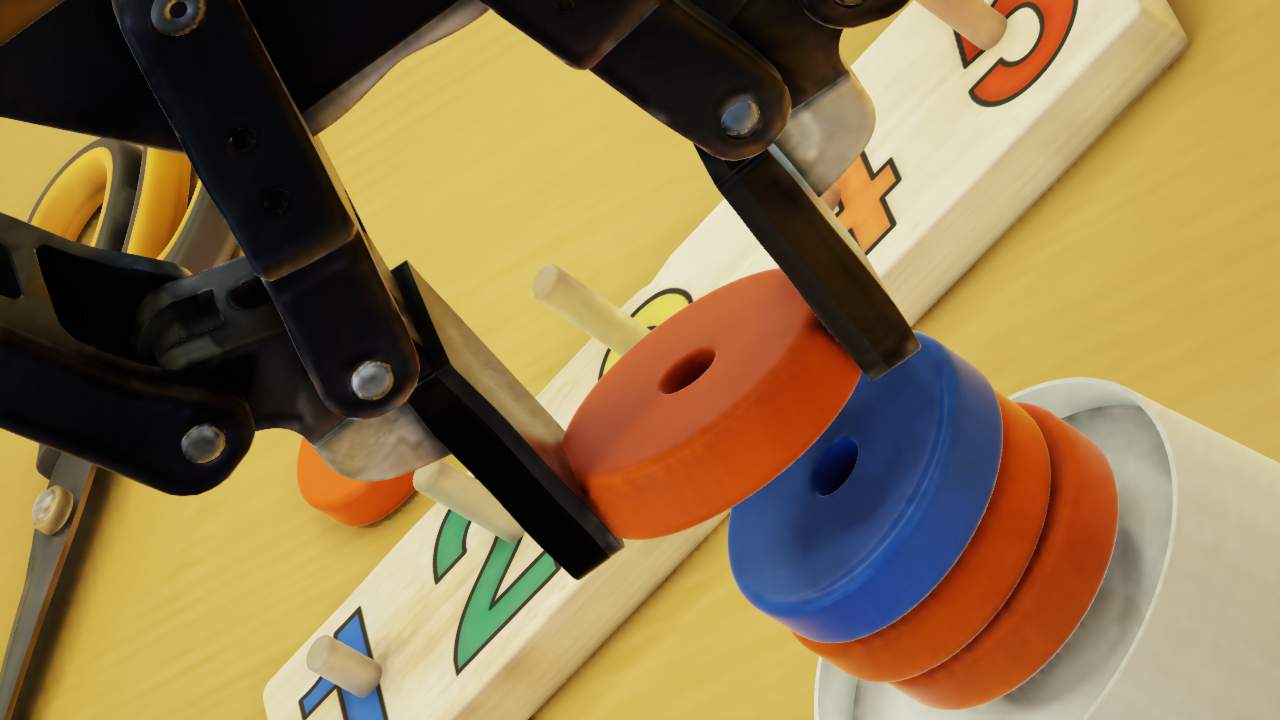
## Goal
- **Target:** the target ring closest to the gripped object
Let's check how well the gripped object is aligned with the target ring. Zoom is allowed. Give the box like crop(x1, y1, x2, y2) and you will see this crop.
crop(530, 150, 1080, 700)
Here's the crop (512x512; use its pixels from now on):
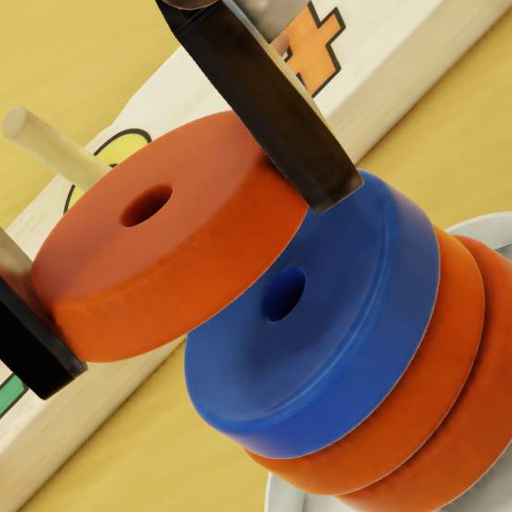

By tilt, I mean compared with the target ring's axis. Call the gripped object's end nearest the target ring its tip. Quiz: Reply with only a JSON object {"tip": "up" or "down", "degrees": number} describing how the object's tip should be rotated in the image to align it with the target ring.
{"tip": "up", "degrees": 18}

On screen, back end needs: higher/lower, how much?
Lower, 18°

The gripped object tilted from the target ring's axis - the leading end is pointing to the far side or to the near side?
near side

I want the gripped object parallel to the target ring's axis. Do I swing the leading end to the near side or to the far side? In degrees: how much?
8° to the far side

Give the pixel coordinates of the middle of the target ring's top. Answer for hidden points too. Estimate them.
[281, 294]

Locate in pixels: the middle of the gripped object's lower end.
[192, 264]

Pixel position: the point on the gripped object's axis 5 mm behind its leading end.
[168, 234]

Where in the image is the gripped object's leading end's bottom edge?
[76, 362]

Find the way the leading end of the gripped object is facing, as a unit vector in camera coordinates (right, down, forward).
[0.57, 0.74, 0.35]

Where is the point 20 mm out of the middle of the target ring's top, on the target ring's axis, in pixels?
[165, 219]

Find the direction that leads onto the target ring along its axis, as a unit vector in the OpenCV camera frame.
[0.73, 0.47, 0.50]

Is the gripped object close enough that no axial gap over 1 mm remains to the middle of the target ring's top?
no

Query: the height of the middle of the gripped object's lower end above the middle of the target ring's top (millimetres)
13.8

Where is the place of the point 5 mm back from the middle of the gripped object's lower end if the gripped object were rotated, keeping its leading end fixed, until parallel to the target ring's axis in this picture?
[162, 245]

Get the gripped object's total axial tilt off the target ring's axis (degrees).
20
